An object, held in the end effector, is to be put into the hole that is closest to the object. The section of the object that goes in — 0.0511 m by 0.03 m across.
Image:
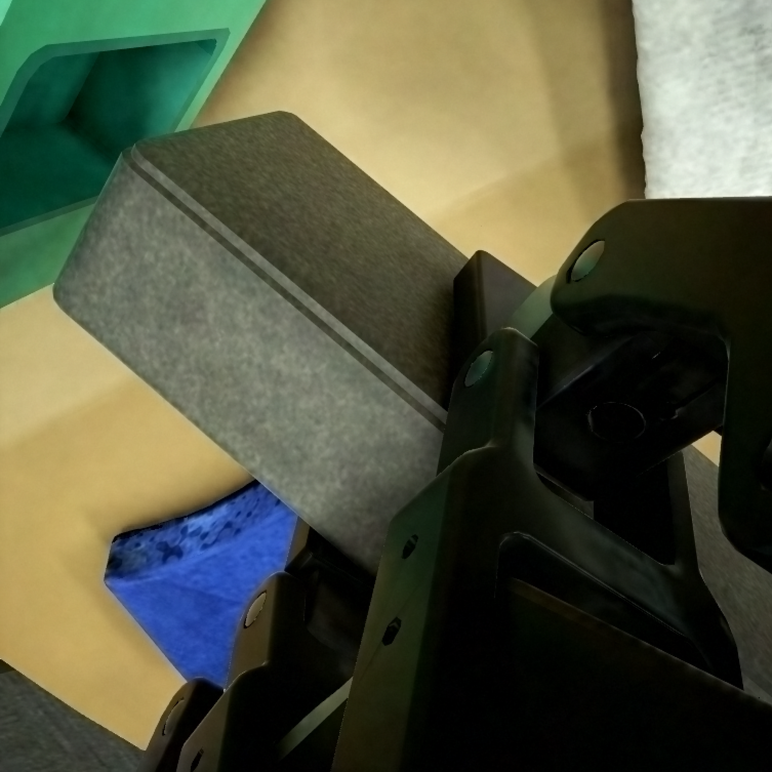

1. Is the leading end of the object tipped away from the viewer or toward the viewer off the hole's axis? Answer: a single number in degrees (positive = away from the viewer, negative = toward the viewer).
4
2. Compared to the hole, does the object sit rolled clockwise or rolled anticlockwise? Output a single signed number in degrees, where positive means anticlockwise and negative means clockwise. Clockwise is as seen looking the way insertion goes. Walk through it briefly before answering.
Across its leading end, its midline runs from (135, 258) to (215, 116)
Matched to the hole, that would run from (134, 259) to (215, 116)
So it's rolled about 1° anticlockwise
Answer: 1
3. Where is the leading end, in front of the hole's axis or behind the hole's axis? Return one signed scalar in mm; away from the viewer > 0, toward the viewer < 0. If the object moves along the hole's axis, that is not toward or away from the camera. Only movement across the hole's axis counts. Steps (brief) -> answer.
Leading end at (173, 191), hole at (100, 132)
Gap along the axis ≈ 14.9 mm
Pushed straight in, it lands at (100, 131)
Its miss has a component of 0.2 px away from the viewer
Scale that way ≈ 2.33 px/mm
Offset = 0.2 / 2.33 = 0.1 mm
Answer: 0.1
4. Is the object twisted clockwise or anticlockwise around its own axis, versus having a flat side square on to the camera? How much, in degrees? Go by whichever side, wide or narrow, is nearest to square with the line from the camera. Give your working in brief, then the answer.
Across its leading end, its midline runs from (135, 258) to (215, 116)
Square to the camera, that would run from (116, 260) to (230, 121)
So it's rolled about 28° anticlockwise
Answer: 28° anticlockwise
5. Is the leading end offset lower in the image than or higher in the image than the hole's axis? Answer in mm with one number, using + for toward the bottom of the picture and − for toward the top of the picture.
-0.2
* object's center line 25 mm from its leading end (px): (292, 289)
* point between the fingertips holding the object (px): (445, 381)
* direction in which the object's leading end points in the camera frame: [-0.77, -0.64, 0.03]
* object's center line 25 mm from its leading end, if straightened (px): (293, 290)
